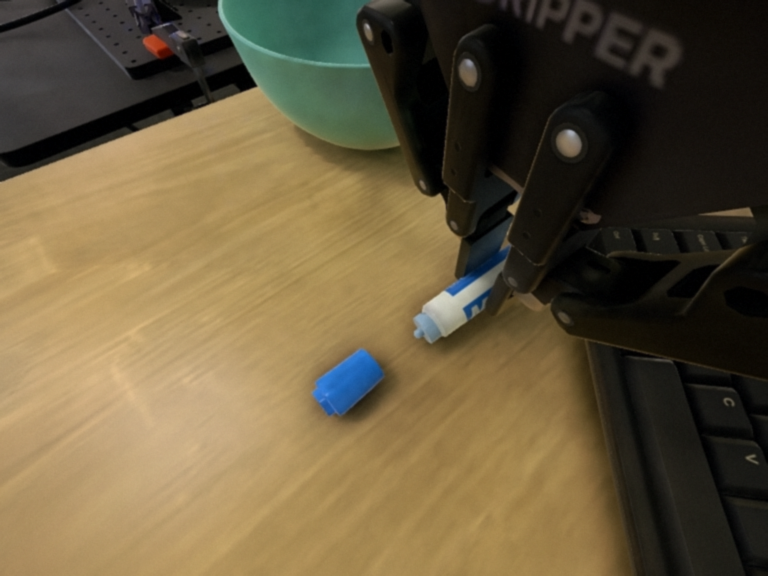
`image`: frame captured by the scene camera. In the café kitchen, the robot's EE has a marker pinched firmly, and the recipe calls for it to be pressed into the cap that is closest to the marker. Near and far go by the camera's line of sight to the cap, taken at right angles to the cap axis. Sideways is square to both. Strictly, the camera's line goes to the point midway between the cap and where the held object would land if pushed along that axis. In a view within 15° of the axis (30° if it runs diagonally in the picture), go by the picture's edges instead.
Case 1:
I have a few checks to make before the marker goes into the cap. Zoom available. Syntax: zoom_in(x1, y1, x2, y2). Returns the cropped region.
zoom_in(300, 230, 510, 440)
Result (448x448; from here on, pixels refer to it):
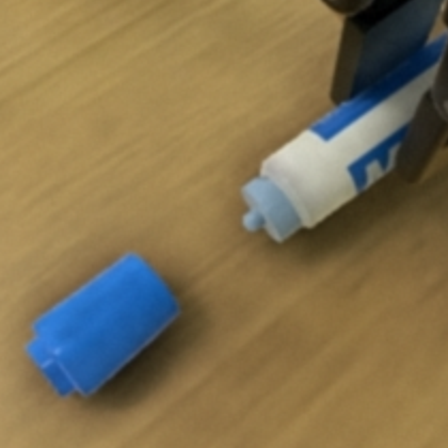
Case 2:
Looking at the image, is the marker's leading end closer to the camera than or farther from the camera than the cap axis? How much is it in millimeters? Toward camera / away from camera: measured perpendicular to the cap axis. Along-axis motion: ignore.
Unclear from this view: probably between 7.0 mm closer and 4.0 mm farther. I'd look again from closer, or from another side.
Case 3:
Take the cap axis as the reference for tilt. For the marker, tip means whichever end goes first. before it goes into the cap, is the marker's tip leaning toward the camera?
no
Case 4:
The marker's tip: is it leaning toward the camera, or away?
away
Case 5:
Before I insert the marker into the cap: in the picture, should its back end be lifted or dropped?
Lifted
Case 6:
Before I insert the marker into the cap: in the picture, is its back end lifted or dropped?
Dropped
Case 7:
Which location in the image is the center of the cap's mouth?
(154, 282)
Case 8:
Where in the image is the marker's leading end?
(244, 226)
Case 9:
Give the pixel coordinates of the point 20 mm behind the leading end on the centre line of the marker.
(320, 172)
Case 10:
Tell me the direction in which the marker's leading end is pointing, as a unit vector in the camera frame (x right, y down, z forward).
[-0.82, 0.56, -0.14]
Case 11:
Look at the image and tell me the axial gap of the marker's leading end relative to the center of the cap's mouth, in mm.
21.6
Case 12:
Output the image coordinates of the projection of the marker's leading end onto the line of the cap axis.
(230, 216)
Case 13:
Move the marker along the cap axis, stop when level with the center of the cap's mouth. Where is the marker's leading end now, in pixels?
(167, 294)
